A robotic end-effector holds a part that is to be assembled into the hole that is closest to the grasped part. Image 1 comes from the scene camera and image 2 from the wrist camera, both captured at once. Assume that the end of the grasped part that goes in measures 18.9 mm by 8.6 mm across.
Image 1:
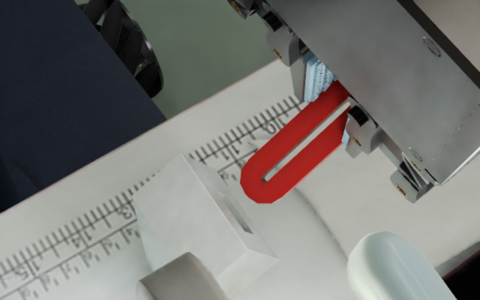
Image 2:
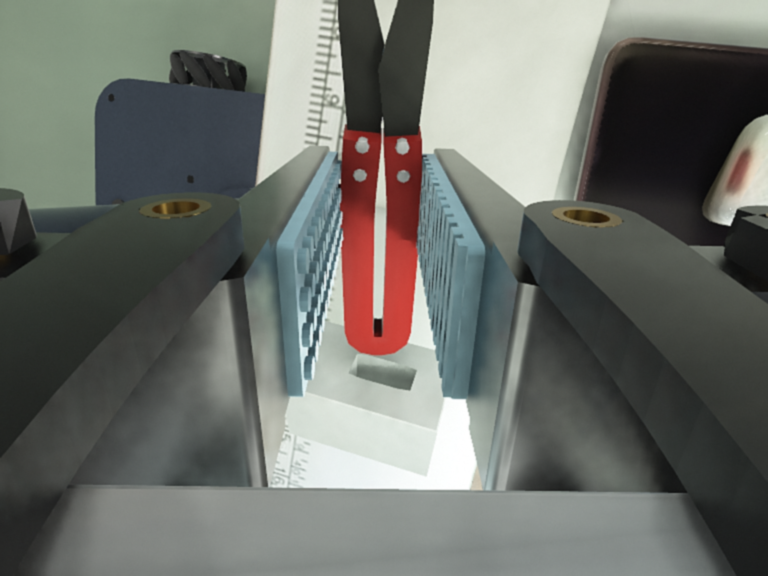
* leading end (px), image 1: (248, 194)
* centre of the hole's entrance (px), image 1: (235, 212)
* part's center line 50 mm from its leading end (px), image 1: (346, 105)
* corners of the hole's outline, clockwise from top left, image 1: (215, 190), (226, 195), (254, 234), (244, 231)
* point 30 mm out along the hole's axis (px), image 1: (295, 161)
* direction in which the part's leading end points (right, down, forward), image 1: [-0.72, 0.67, 0.18]
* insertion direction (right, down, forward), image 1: [-0.74, 0.64, 0.19]
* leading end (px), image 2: (377, 345)
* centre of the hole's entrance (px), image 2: (382, 371)
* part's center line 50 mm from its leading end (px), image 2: (381, 202)
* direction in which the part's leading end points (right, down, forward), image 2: [-0.03, 0.76, 0.65]
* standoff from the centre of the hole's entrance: 0.008 m
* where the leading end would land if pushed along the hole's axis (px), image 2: (376, 362)
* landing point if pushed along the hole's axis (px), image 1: (233, 207)
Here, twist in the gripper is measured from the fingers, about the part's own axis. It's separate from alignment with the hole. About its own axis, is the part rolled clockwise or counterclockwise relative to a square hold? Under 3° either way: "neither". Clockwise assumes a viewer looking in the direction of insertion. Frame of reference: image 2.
neither
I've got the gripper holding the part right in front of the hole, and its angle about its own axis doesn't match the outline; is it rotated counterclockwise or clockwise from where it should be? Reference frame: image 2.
It's rotated 17.0° counterclockwise from where it should be.
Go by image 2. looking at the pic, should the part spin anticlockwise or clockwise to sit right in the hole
clockwise
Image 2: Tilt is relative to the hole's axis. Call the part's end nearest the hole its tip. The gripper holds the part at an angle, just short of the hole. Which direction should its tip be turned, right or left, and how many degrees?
Left, 1.9 degrees
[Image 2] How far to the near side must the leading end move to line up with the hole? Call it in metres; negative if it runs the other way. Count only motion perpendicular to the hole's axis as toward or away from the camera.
0.003
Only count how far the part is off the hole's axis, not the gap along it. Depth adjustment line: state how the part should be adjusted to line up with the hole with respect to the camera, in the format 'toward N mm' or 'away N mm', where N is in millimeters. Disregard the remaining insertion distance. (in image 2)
toward 3 mm
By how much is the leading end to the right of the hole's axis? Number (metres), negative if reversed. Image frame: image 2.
-0.002
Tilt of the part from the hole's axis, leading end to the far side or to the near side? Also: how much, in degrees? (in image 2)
near side, 0.1°
